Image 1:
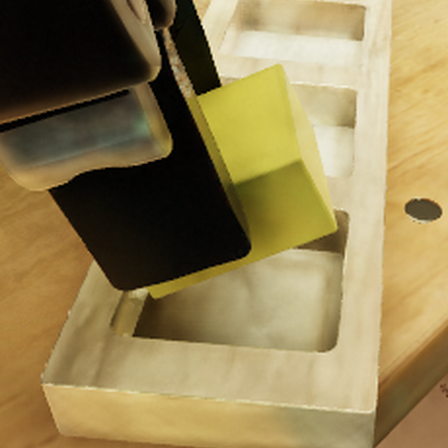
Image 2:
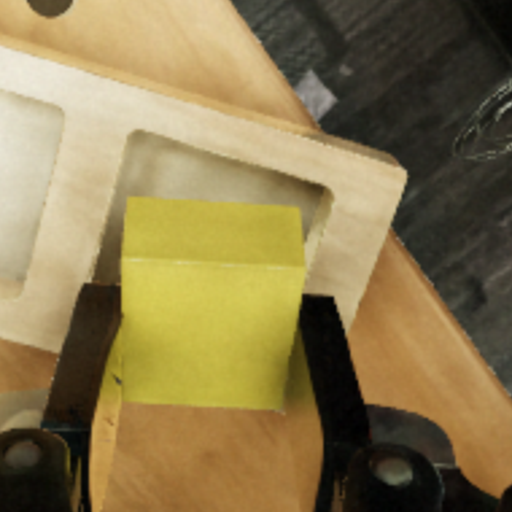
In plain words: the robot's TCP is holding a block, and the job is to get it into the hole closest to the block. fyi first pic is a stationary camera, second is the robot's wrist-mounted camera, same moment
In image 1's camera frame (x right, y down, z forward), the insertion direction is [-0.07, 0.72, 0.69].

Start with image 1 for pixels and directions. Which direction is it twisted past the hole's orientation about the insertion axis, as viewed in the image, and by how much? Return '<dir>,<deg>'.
counterclockwise,13
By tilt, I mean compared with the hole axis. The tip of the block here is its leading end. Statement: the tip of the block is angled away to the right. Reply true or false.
true
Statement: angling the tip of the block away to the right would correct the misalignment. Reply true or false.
false
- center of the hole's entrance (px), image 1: [240, 266]
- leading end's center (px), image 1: [239, 212]
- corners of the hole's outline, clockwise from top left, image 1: [162, 193], [350, 211], [336, 356], [105, 335]
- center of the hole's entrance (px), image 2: [204, 255]
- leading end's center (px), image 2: [207, 275]
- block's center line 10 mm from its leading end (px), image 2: [207, 314]
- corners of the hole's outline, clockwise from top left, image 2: [129, 125], [337, 188], [272, 374], [76, 320]
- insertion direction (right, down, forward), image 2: [-0.02, -0.32, 0.95]
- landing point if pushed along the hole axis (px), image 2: [207, 254]
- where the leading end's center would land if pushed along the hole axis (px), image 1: [242, 268]
